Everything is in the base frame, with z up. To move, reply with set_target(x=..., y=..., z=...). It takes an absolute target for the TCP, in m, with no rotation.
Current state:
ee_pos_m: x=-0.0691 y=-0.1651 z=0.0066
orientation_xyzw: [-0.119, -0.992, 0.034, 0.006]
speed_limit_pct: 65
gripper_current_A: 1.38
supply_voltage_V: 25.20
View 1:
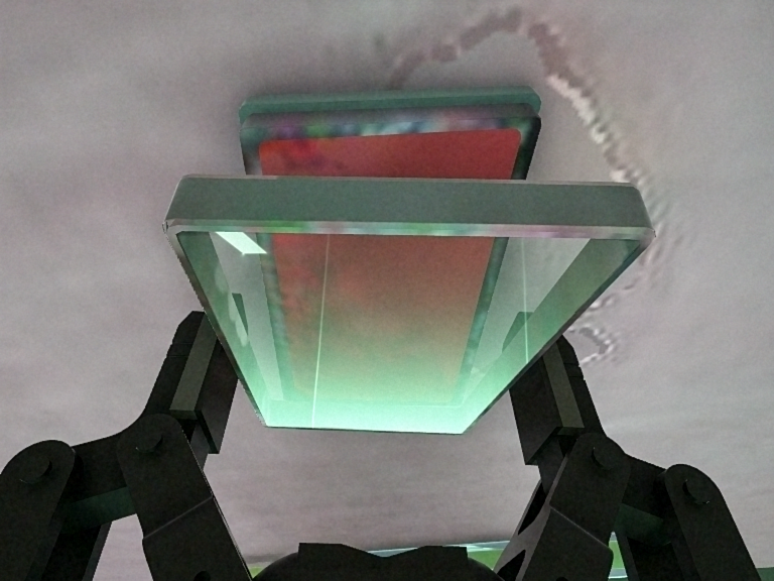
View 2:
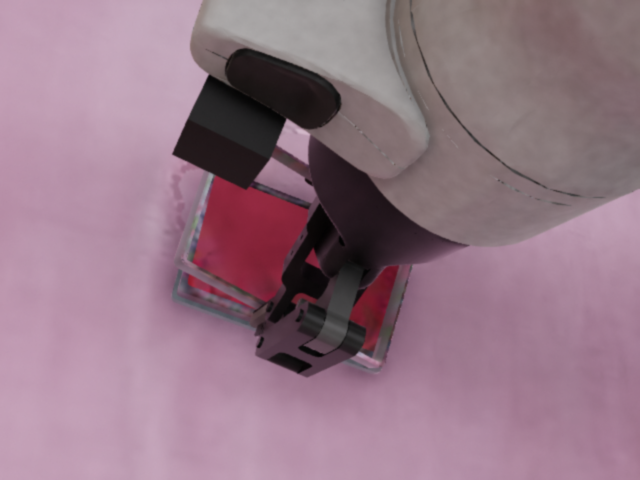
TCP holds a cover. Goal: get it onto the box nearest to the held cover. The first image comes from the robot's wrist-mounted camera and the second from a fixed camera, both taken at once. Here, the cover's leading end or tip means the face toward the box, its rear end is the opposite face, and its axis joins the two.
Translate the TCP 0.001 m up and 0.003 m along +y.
set_target(x=-0.0691, y=-0.1621, z=0.0076)

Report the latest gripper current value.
1.38 A
